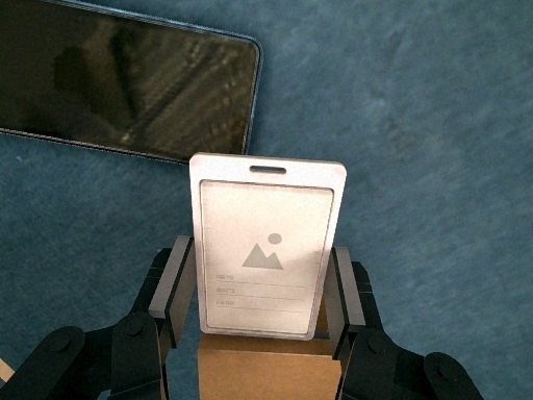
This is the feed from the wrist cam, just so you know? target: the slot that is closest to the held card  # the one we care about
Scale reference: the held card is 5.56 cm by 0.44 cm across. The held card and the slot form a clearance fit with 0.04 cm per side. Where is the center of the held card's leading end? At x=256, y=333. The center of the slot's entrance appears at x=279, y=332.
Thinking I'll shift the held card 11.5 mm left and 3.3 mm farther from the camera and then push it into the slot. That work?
No. That move goes the wrong way. Swing the held card's tail end 9° farther from the camera, pivoting on its leading end. Shift the held card 11.5 mm right and 3.3 mm farther from the camera. Then guide it straight in.

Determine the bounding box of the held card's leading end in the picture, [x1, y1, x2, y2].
[202, 326, 311, 341]

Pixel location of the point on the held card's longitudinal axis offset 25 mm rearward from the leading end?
x=259, y=297

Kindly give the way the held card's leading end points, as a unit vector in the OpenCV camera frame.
[-0.06, 0.87, 0.50]

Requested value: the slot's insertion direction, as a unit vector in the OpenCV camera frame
[-0.04, 0.93, 0.35]

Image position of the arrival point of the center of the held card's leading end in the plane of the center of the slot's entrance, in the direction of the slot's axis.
x=256, y=336

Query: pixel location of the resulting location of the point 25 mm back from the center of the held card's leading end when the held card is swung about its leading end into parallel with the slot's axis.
x=258, y=291

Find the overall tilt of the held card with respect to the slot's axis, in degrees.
9
